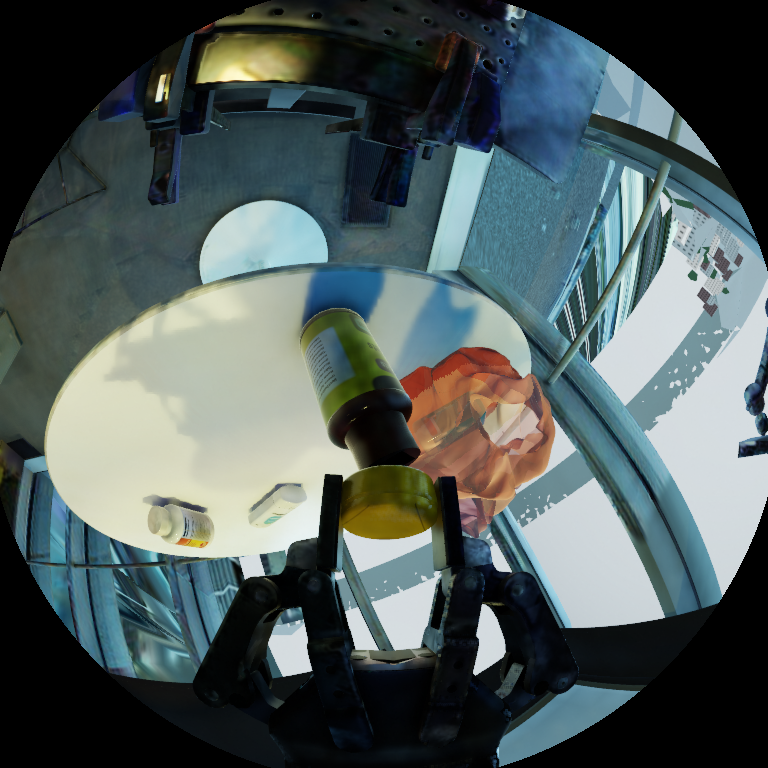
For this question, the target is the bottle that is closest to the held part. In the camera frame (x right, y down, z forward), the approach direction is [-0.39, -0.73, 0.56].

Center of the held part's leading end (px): (387,491)
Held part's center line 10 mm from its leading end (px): (388,511)
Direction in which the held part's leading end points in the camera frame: [-0.03, -0.62, 0.79]
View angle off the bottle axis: 72 deg
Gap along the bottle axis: 0.0153 m
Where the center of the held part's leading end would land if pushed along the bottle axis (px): (374,461)
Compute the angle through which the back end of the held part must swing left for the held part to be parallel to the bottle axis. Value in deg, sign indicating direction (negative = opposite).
-18
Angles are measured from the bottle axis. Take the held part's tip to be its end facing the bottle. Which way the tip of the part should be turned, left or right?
It should be turned to the left.
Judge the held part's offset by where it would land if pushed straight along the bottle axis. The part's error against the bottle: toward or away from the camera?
Toward
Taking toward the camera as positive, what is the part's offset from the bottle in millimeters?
15.9 mm
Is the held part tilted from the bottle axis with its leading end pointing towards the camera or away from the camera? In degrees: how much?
18 deg away
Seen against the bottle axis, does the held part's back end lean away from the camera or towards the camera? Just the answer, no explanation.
Towards
